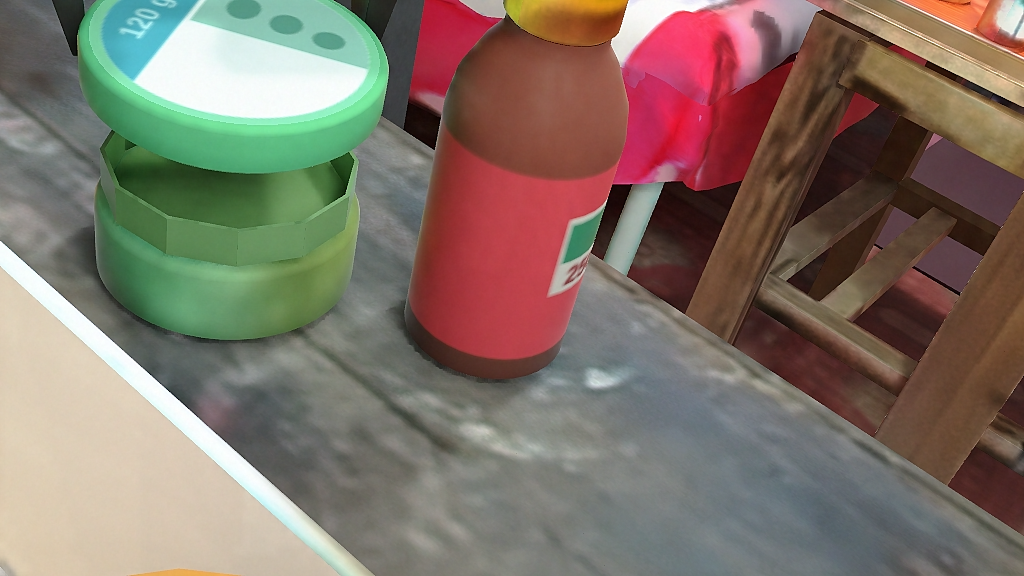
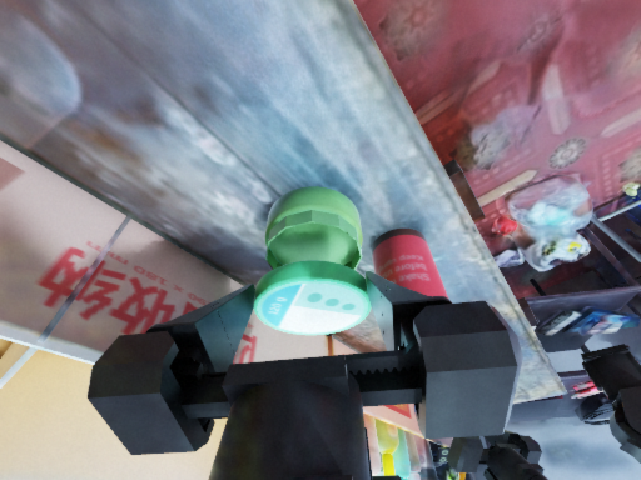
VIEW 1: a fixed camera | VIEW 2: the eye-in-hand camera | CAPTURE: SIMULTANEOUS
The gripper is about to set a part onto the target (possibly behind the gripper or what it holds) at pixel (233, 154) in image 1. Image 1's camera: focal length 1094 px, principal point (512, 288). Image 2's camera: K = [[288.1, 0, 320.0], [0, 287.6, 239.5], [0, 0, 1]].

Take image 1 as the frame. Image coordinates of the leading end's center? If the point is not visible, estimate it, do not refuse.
(236, 87)
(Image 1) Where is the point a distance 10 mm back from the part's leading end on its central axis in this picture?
(238, 58)
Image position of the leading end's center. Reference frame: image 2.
(312, 293)
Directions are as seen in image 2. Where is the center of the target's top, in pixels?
(313, 258)
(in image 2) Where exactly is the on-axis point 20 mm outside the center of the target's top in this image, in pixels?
(313, 276)
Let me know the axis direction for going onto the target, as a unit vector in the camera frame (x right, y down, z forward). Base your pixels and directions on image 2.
[-0.01, -0.71, 0.71]
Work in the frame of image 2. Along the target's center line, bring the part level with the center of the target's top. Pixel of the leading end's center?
(313, 264)
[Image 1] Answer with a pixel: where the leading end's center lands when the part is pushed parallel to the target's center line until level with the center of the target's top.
(231, 169)
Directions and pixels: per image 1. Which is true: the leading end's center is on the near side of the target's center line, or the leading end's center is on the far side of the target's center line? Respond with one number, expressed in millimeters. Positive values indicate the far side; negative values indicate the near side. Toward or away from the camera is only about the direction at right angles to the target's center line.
-8.2
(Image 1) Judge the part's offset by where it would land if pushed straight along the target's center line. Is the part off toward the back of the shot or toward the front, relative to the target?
Toward the front
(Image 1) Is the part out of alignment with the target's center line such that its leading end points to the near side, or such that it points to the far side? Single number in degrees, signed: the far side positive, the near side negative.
3
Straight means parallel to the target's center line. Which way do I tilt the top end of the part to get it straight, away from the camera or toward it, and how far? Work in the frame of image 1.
Away from the camera, 3 degrees
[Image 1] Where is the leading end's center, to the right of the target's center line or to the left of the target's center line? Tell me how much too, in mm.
0.4 mm left
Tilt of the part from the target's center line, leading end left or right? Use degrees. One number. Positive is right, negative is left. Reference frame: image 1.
-1
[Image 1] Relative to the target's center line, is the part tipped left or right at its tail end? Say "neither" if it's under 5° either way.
neither
